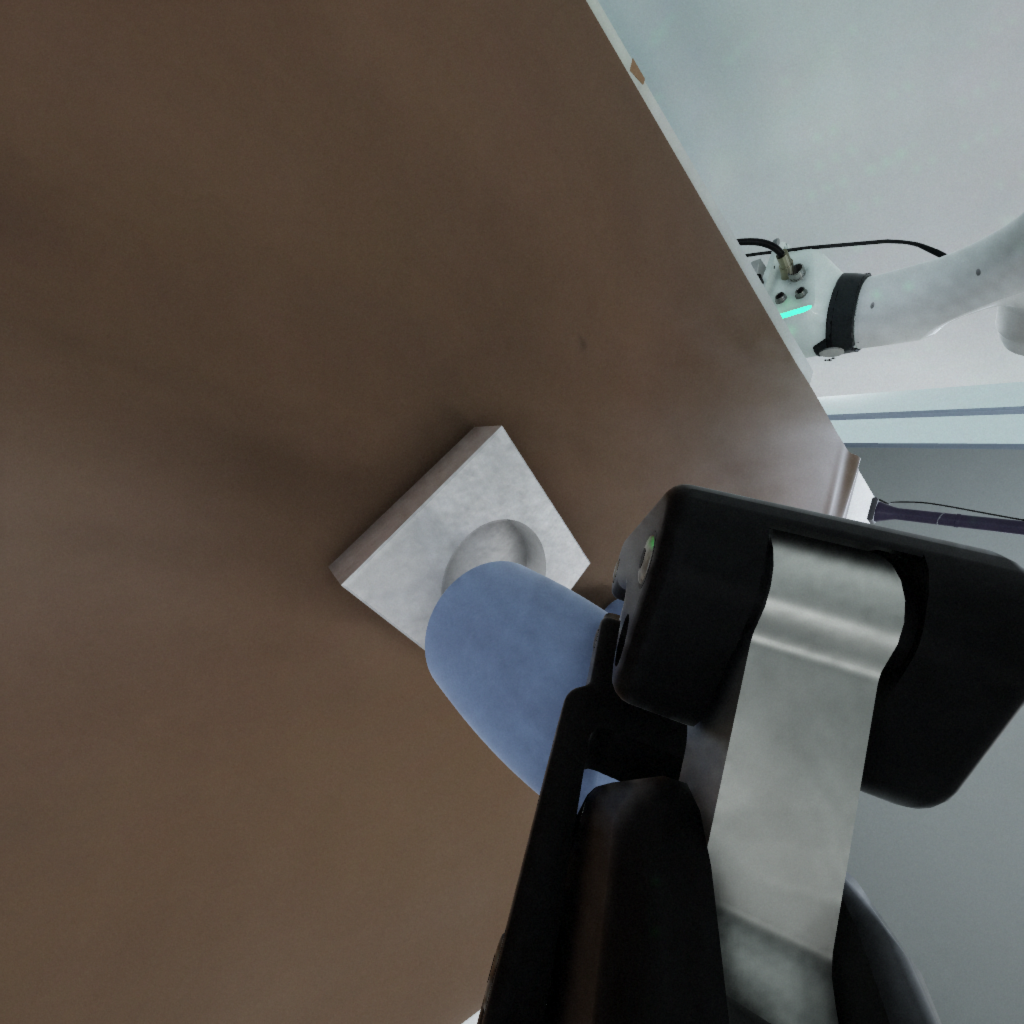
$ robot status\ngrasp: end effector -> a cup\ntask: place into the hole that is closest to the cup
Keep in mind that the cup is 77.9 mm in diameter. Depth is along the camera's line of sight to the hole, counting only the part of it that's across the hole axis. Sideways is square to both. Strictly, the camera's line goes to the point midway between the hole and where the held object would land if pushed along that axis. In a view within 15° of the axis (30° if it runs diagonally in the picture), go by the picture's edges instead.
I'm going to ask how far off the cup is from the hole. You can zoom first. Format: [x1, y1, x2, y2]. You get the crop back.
[260, 400, 650, 790]
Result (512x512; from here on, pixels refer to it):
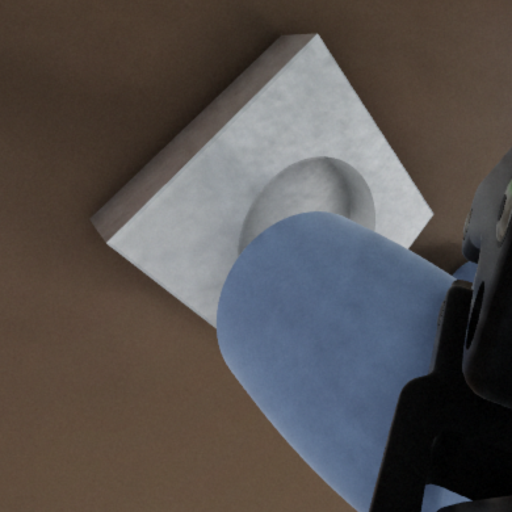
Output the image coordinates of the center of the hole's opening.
x=313, y=237
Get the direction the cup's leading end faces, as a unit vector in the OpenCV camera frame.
[-0.51, -0.09, 0.86]
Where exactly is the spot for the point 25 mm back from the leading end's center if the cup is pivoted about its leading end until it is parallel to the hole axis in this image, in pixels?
x=343, y=329
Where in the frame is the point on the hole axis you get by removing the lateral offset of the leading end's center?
x=352, y=258
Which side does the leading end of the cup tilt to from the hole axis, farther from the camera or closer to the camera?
Farther
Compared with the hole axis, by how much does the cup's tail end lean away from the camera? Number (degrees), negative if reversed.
-7
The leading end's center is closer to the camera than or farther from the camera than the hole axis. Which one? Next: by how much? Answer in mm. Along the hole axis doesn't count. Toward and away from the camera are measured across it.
9.8 mm closer
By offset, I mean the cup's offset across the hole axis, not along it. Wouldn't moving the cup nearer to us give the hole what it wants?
No
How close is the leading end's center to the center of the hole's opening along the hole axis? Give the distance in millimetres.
30.2 mm
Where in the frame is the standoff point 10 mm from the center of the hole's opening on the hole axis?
x=325, y=244
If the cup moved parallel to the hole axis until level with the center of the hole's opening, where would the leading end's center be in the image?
x=271, y=275
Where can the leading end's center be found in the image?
x=306, y=302
